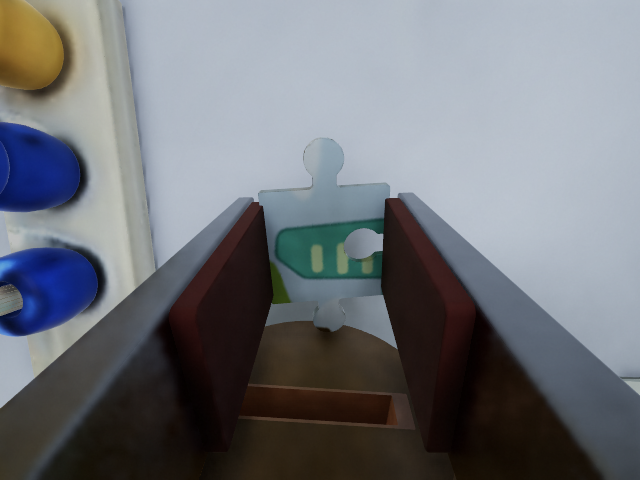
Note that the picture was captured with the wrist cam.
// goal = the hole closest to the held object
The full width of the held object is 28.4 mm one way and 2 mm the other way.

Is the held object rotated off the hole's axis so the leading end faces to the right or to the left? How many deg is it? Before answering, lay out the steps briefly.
Leading end at [329, 329]
30 mm back along its center line: [325, 224]
If it were straight, that would be at [337, 223]
The difference has a component of 11.4 px to the left
At about 4.39 px/mm, that's 11.4 / 4.39 = 2.6 mm
Its rear end leans asin(2.6 / 30) = 5° that way, so its leading end points to the right
=> 5 degrees right
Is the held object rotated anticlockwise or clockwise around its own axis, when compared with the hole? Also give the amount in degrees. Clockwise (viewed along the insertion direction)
7 degrees anticlockwise
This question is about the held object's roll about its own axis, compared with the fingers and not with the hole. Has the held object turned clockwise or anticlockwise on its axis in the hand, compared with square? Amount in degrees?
7 degrees anticlockwise
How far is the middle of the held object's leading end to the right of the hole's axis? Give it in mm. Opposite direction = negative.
3.0
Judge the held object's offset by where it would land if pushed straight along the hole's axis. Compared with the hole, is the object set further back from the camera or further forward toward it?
Further back
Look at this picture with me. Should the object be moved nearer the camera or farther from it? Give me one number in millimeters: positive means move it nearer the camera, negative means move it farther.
+23.1 mm
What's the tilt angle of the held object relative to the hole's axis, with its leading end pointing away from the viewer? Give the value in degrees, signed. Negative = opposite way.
2
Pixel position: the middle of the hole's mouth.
[311, 404]
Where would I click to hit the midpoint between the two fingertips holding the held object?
[326, 246]
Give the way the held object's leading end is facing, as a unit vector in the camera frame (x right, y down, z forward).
[0.04, 0.91, 0.42]
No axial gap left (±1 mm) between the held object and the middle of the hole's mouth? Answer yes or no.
Yes
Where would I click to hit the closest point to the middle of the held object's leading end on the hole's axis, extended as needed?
[311, 403]
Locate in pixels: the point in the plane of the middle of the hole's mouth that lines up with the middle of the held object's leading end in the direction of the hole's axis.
[329, 330]
